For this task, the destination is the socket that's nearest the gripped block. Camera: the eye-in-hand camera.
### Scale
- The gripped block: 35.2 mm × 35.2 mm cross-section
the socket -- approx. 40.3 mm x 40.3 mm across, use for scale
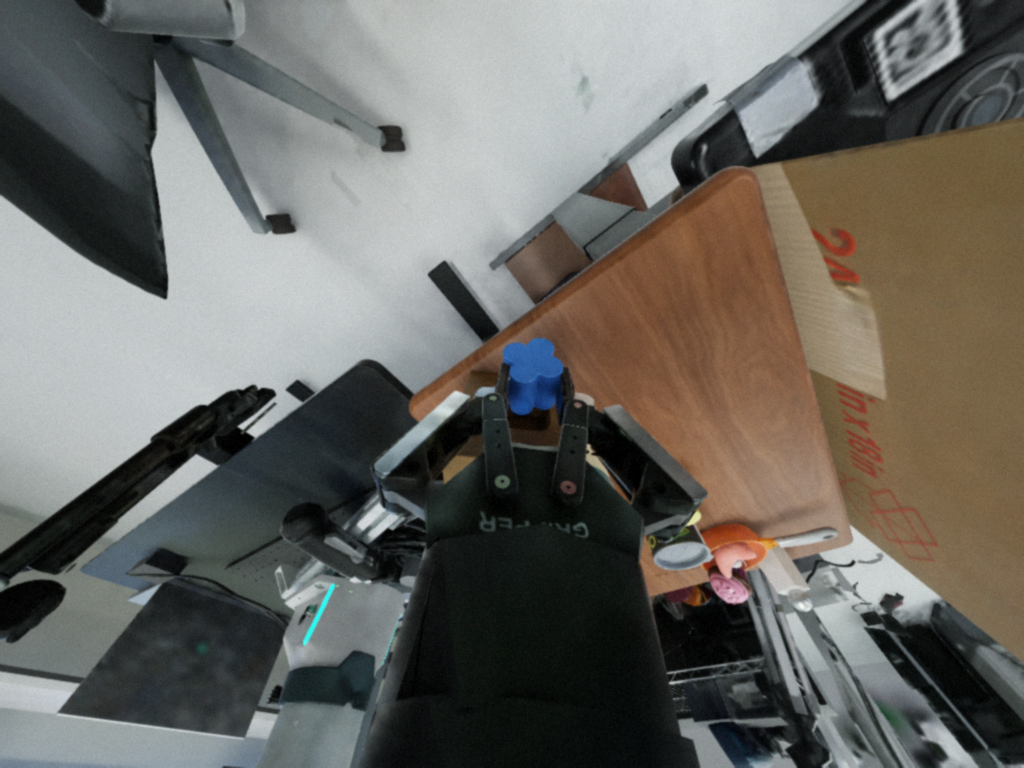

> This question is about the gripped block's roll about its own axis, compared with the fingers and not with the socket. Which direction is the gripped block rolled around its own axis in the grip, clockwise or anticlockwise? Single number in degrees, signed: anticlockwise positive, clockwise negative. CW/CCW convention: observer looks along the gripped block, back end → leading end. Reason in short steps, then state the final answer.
Across its leading end, its midline runs from (506, 398) to (551, 388)
Square in the fingers, that would run from (506, 391) to (552, 394)
So it's rolled about 20° anticlockwise
Final answer: 20

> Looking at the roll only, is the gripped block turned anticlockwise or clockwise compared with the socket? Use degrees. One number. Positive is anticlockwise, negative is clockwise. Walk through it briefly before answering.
Across its leading end, its midline runs from (506, 398) to (551, 388)
Matched to the socket, that would run from (506, 391) to (552, 394)
So it's rolled about 20° anticlockwise
Final answer: 20

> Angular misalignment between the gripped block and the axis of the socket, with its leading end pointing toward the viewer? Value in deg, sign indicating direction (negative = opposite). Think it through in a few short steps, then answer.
If it were straight, the gripped block would be seen about 54° from end-on
It's seen about 35° from end-on
Its back end leans 54 - 35 = 19° toward the viewer, so its leading end points away from the viewer
Final answer: -19

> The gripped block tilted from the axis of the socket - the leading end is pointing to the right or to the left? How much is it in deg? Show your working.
Leading end at (529, 393)
30 mm back along its center line: (531, 368)
If it were straight, that would be at (532, 358)
The difference has a component of 0.3 px to the left
At about 1.45 px/mm, that's 0.3 / 1.45 = 0.2 mm
Its back end leans asin(0.2 / 30) = 0° that way
Final answer: 0 deg
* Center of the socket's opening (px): (525, 412)
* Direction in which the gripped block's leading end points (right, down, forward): [-0.01, 0.59, 0.81]
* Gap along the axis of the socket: 19.0 mm
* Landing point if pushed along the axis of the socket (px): (527, 412)
